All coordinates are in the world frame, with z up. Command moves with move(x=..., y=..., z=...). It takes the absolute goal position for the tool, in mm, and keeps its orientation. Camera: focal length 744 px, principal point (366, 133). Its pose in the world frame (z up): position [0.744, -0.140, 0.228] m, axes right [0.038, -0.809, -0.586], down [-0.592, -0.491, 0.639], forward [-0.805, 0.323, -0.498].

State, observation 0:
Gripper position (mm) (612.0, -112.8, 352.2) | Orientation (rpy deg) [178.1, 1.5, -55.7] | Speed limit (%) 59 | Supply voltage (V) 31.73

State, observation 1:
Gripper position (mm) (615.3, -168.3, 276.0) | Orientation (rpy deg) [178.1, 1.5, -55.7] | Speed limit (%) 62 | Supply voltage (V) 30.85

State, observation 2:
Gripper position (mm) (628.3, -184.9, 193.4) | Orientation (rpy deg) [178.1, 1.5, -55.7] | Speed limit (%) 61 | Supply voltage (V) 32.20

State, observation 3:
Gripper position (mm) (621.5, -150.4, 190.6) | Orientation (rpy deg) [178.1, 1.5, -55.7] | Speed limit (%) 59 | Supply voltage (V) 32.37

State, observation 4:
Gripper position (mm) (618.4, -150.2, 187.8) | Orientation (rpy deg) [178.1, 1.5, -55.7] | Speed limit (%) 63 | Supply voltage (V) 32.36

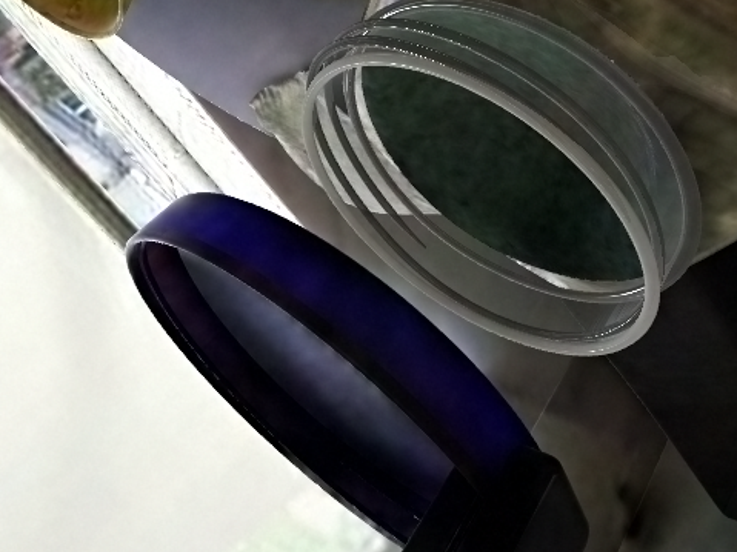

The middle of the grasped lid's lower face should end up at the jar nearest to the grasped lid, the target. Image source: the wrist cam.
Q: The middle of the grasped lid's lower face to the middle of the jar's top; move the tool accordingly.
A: move(x=636.8, y=-153.6, z=154.6)
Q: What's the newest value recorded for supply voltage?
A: 32.36 V
